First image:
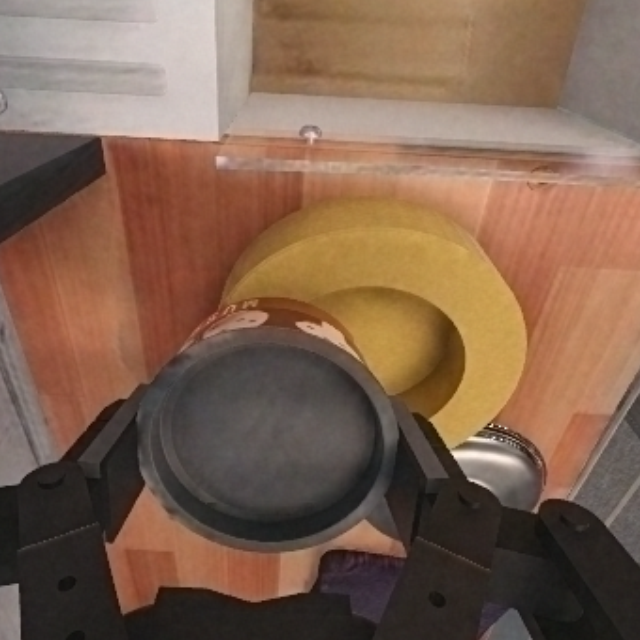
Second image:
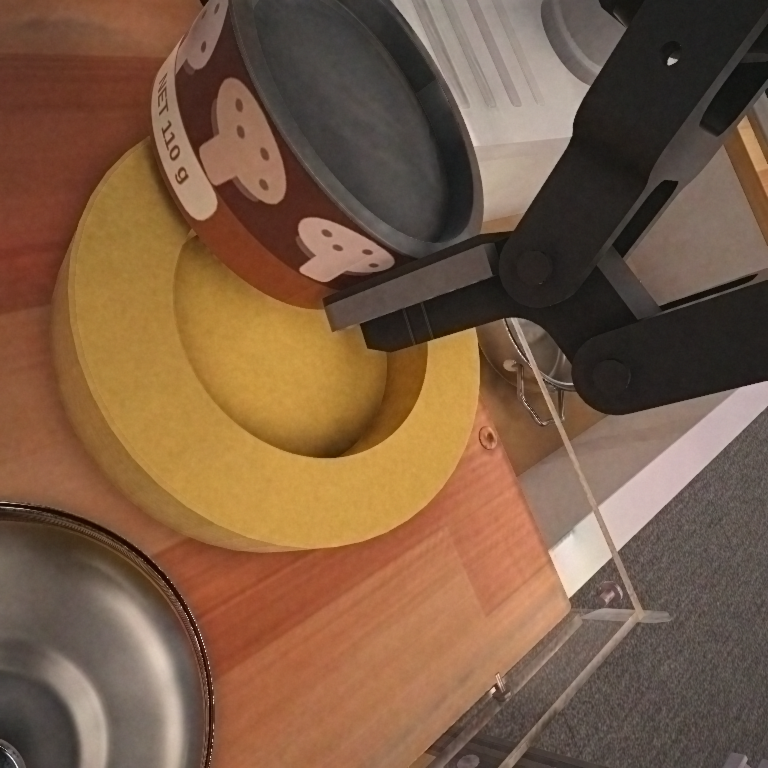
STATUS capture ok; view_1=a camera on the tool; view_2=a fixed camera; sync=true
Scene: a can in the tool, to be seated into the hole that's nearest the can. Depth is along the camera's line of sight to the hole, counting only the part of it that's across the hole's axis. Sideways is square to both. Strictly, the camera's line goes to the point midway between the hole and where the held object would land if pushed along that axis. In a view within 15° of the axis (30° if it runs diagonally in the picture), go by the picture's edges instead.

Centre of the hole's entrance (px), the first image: (363, 370)
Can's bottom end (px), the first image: (272, 387)
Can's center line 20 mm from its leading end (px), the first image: (268, 424)
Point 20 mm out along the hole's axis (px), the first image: (370, 417)
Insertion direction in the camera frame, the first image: [0.04, -0.52, 0.86]
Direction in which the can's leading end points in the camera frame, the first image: [0.02, -0.30, 0.95]
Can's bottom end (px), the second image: (279, 179)
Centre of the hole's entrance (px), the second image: (316, 316)
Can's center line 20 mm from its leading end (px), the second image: (342, 129)
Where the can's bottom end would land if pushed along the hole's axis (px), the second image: (261, 199)
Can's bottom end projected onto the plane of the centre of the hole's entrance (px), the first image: (274, 368)

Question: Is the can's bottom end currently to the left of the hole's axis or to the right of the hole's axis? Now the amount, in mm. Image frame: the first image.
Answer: 29.7 mm left

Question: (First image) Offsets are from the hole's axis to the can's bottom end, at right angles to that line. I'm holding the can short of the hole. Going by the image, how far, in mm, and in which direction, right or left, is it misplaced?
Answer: 29.7 mm, left

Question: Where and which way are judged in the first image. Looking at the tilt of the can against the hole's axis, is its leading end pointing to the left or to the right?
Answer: Left

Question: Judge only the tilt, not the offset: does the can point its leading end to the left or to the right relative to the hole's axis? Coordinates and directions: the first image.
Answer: Left

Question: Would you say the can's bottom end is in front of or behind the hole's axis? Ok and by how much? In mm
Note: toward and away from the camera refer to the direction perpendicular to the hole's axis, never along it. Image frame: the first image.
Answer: 1.5 mm in front

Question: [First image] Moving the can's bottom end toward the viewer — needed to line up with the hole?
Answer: No

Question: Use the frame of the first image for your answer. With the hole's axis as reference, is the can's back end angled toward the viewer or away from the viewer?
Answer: Toward

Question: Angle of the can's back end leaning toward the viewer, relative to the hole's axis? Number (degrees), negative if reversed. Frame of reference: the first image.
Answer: 14
